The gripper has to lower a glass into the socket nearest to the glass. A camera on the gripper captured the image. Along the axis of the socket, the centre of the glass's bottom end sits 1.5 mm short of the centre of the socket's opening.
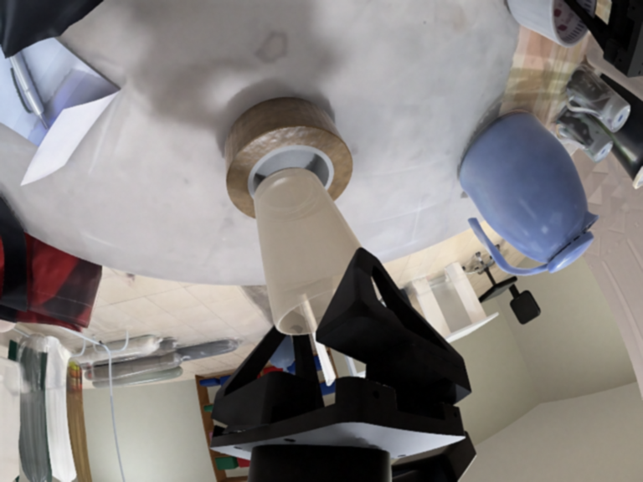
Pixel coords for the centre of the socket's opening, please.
x=291, y=181
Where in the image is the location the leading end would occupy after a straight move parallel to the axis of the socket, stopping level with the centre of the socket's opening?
x=286, y=191
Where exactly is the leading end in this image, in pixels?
x=287, y=192
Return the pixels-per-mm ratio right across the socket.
1.3
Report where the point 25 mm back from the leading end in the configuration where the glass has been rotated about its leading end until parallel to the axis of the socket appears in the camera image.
x=293, y=216
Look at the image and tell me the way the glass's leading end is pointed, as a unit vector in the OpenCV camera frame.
[-0.33, -0.78, 0.53]
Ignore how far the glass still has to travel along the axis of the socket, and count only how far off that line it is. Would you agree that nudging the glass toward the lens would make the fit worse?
No
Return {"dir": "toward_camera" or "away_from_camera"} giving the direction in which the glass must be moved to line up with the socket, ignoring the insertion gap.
{"dir": "toward_camera"}
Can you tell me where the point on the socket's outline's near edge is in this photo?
x=283, y=151
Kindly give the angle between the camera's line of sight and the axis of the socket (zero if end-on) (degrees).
44
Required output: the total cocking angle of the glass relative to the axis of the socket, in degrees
4
